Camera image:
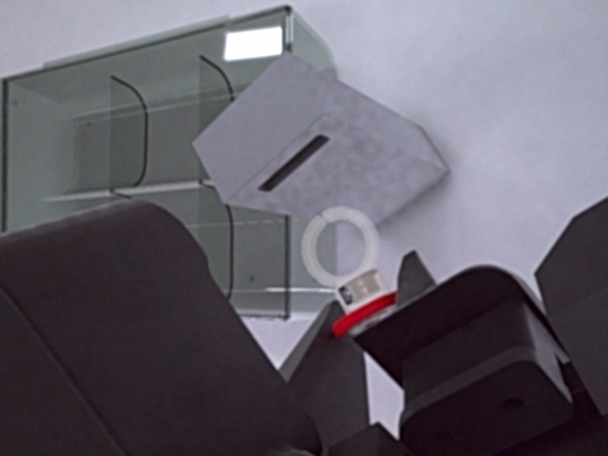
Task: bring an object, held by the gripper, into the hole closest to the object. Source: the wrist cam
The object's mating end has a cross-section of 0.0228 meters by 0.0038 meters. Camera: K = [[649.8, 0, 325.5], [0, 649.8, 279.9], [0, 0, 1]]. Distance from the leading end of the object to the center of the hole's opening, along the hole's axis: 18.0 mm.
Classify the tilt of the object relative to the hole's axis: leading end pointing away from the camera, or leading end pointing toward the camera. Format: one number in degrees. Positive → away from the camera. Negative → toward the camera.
-5
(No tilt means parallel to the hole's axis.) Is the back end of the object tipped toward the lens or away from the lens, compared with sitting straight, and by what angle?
Away from the lens, 5°
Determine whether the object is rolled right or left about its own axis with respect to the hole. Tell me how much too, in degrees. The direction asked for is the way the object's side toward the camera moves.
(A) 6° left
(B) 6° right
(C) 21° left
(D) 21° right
B
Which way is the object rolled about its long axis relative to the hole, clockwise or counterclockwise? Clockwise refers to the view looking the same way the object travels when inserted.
Clockwise
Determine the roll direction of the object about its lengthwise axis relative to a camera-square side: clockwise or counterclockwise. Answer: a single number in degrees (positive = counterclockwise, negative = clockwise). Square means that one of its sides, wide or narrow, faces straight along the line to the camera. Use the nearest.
18
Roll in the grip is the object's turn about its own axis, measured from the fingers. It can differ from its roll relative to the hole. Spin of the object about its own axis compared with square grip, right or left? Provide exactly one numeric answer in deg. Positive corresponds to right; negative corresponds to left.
5
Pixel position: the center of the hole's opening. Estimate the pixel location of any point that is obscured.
[293, 164]
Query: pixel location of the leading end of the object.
[321, 213]
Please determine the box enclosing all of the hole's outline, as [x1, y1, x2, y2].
[255, 133, 331, 192]
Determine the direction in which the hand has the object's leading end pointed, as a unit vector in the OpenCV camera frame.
[-0.47, -0.86, 0.20]
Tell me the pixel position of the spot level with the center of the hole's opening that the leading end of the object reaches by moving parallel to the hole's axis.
[293, 164]
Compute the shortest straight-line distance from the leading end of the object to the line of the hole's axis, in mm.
0 mm
